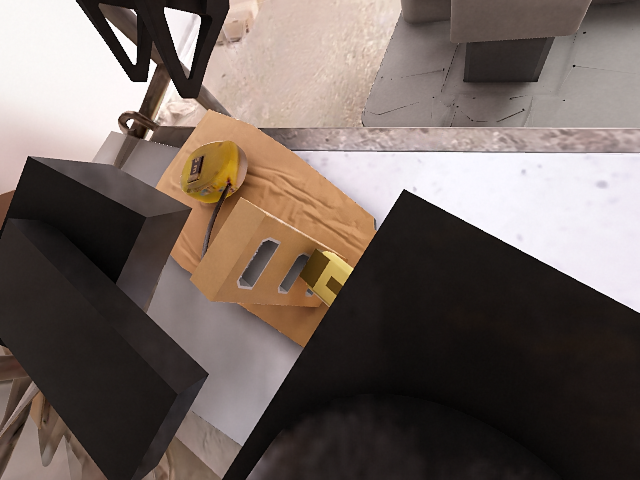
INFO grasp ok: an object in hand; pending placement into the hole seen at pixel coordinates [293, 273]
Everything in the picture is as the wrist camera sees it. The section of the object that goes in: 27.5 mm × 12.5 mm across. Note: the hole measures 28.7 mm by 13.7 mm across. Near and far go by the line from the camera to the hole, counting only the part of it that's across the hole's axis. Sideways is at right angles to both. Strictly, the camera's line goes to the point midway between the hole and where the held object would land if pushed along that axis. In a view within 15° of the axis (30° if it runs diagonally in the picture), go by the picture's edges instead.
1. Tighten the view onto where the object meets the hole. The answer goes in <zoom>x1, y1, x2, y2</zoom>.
<zoom>260, 210, 360, 310</zoom>
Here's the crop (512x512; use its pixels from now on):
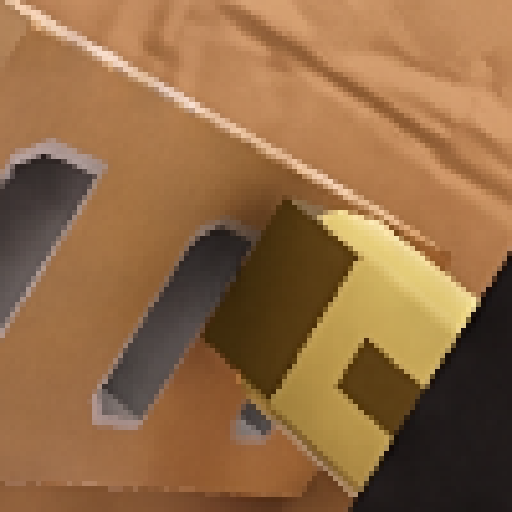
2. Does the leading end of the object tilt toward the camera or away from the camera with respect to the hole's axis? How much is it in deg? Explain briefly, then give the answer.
If it were straight, the object would be seen about 63° from end-on
It's seen about 55° from end-on
Its rear end leans 63 - 55 = 8° toward the camera, so its leading end points away from the camera
Answer: away, 8°
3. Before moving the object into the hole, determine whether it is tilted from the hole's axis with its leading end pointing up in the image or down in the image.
up
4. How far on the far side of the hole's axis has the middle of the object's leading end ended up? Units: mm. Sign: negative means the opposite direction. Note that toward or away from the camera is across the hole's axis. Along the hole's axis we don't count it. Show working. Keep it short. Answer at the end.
Leading end at [271, 274], hole at [172, 324]
Gap along the axis ≈ 4.3 mm
Pushed straight in, it lands at [248, 257]
Its miss has a component of 21.5 px away from the camera
Scale that way ≈ 3.6 px/mm
Offset = 21.5 / 3.6 = 6.0 mm
Answer: 6.0
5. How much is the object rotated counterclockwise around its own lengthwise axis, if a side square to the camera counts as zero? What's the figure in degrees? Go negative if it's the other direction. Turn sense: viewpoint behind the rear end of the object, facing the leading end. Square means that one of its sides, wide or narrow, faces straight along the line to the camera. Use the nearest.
17
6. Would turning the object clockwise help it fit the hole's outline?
Yes.
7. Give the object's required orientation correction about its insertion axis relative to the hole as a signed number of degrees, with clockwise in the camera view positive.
7°
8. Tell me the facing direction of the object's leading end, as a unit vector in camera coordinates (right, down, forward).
[-0.63, -0.48, 0.61]
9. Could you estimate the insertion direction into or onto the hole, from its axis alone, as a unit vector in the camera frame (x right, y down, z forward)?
[-0.74, -0.47, 0.48]
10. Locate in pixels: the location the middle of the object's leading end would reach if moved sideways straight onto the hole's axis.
[196, 341]
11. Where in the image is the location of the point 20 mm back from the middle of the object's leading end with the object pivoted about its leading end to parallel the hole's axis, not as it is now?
[386, 354]
